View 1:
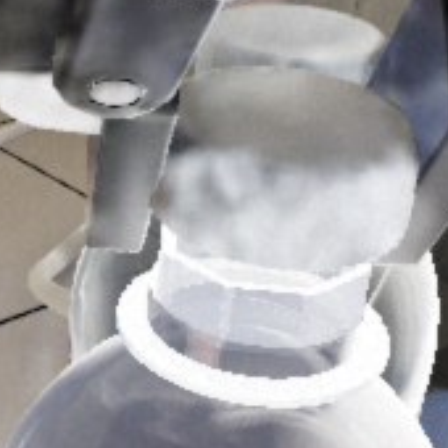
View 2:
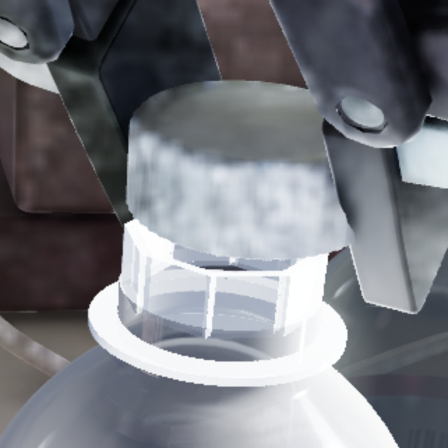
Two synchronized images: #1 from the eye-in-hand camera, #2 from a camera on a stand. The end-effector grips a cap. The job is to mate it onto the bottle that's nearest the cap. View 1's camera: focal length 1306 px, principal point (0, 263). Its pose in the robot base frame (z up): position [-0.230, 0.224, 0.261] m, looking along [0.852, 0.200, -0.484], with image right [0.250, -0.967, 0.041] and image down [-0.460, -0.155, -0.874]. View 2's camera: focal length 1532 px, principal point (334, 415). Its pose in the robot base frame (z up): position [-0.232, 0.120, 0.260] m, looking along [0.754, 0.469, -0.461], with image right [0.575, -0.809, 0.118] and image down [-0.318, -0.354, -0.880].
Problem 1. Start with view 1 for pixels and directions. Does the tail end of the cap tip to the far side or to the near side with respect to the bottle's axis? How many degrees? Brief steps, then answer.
If it were straight, the cap would be seen about 65° from end-on
It's seen about 61° from end-on
Its tail end leans 65 - 61 = 4° to the near side, so its bottom points to the far side
So: 4° to the near side
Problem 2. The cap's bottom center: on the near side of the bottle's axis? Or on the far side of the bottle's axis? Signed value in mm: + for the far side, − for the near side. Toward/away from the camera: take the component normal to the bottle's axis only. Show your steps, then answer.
View 1: bottom at (273, 203), bottle at (263, 241)
View 2: bottom at (250, 208), bottle at (226, 238)
Let g be the gap along the axis, d the offset away from view 1's camera, and s the offset to the right in view 1
s ≈ 0.4 mm
In view 1 it looks 4.5 mm out along the axis: 0.89 g + 0.45 d = 4.5
In view 2 it looks 2.6 mm across the axis (right is positive): 0.6 d + 0.8 s = 2.6
Solving: g = 3.1 mm, d = 3.8 mm
So: 3.8
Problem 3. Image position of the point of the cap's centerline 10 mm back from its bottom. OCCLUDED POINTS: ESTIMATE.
(287, 125)
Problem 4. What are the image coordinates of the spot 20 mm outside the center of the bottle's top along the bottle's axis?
(289, 76)
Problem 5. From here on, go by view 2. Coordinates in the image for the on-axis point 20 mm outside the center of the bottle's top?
(241, 75)
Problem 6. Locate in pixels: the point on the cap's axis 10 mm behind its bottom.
(256, 129)
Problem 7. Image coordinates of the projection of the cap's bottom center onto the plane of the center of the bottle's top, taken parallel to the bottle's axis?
(248, 232)
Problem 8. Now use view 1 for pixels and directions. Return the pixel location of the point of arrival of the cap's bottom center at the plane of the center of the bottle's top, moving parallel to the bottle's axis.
(270, 227)
